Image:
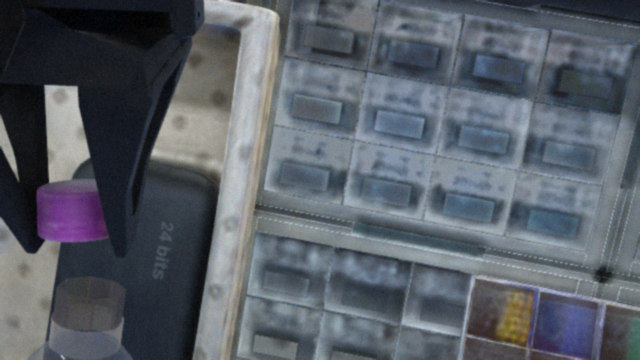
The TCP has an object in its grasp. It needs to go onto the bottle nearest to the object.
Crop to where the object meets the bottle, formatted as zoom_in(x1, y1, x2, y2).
zoom_in(0, 150, 210, 360)
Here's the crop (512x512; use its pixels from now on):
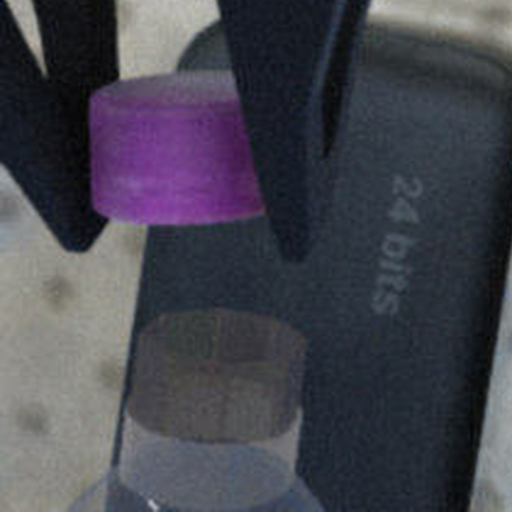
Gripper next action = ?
Tilt the object's tail end 9° to the right and 3° nearer to the camera, pivoting on its lower end. Shift the object 5.7 mm to the right and 1.3 mm further from the camera. Then guide it straight on.
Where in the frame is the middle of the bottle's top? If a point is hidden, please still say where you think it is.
(223, 336)
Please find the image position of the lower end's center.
(200, 198)
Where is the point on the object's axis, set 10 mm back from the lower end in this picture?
(196, 133)
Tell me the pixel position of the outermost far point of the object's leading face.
(205, 175)
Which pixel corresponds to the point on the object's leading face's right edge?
(305, 192)
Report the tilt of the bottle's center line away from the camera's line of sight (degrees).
69
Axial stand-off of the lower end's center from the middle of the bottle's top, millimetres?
21.8 mm
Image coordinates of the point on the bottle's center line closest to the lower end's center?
(240, 200)
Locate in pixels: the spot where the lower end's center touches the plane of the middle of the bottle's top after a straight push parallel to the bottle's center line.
(184, 336)
